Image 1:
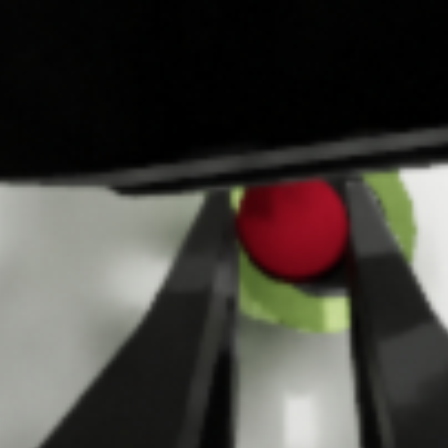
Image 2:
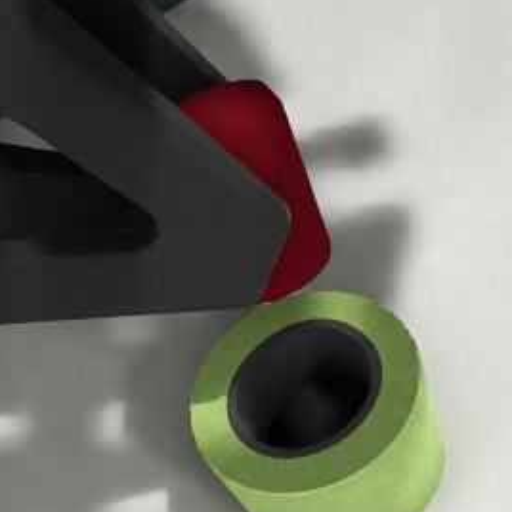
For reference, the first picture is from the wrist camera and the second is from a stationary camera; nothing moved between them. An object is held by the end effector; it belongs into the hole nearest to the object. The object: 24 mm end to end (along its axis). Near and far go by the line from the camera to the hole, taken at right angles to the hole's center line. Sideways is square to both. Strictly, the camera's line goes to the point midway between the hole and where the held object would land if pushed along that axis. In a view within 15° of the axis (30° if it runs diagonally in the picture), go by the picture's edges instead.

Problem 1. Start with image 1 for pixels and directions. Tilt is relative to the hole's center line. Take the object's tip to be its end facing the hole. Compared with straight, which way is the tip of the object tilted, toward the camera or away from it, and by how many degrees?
Away from the camera, 14°
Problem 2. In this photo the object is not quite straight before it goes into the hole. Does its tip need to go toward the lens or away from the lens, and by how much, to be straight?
Toward the lens, 14°
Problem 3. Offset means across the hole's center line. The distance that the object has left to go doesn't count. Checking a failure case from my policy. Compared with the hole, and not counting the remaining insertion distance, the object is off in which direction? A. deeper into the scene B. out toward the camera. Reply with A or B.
B
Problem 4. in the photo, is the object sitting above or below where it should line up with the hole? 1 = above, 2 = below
1
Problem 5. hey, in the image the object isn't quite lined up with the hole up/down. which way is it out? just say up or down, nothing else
up
